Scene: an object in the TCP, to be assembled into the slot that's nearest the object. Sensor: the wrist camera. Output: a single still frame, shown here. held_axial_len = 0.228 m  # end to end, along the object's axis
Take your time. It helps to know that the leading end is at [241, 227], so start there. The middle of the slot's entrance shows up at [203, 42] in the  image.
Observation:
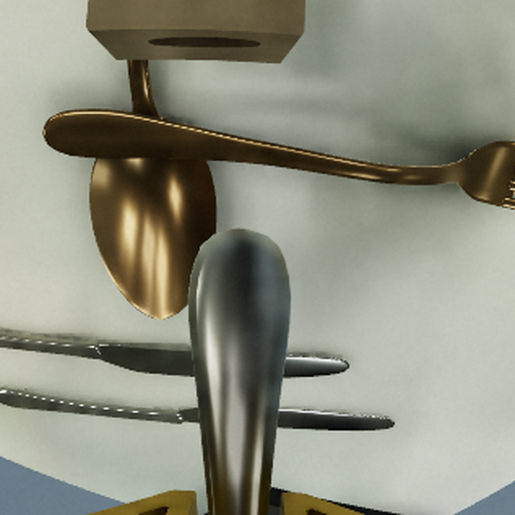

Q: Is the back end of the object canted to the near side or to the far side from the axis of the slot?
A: near side

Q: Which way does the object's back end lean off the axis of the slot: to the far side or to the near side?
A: near side

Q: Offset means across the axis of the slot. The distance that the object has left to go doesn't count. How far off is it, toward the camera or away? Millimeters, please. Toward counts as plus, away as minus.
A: +6 mm

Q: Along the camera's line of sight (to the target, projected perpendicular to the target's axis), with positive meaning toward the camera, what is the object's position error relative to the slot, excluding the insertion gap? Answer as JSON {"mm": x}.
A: {"mm": 6}

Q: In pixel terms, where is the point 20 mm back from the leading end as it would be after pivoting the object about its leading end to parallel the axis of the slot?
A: [238, 341]

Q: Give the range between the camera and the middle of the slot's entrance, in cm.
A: 8.8 cm

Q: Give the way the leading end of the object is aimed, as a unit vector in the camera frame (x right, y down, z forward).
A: [0.03, -1.00, -0.02]

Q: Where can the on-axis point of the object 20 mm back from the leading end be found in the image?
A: [238, 347]

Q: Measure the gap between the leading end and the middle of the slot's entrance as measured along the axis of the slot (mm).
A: 32 mm

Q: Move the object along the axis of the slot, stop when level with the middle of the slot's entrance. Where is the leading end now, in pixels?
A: [249, 36]
